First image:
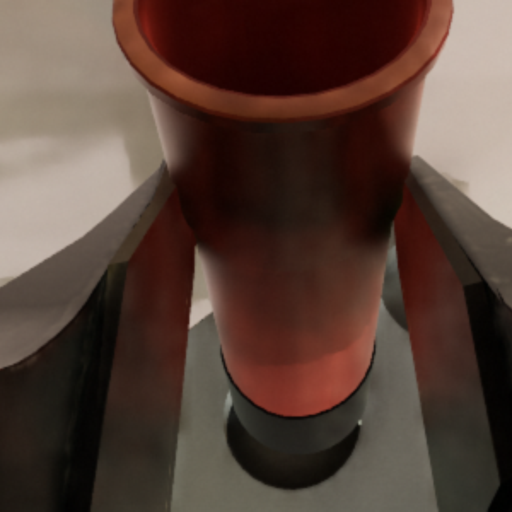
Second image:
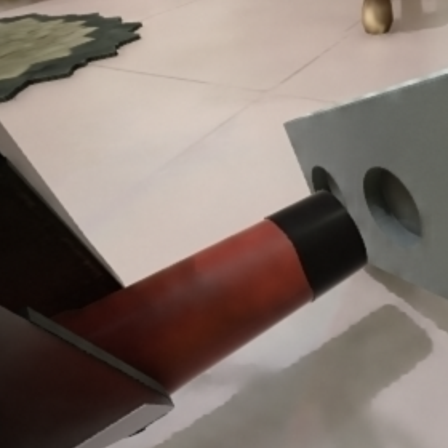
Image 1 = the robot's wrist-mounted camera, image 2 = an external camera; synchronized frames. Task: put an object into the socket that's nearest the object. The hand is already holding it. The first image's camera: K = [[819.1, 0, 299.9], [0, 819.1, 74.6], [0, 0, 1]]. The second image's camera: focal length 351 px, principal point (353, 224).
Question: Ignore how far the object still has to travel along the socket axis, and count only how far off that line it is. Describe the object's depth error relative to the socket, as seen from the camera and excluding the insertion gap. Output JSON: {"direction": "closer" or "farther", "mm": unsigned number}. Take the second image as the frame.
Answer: {"direction": "farther", "mm": 1}
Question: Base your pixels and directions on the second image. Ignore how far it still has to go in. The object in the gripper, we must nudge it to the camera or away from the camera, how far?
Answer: To the camera, 1 mm.
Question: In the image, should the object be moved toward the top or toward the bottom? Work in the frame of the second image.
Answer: Bottom
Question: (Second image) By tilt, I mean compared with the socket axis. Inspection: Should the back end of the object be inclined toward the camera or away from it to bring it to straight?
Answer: The back end should be inclined 2° toward the camera.
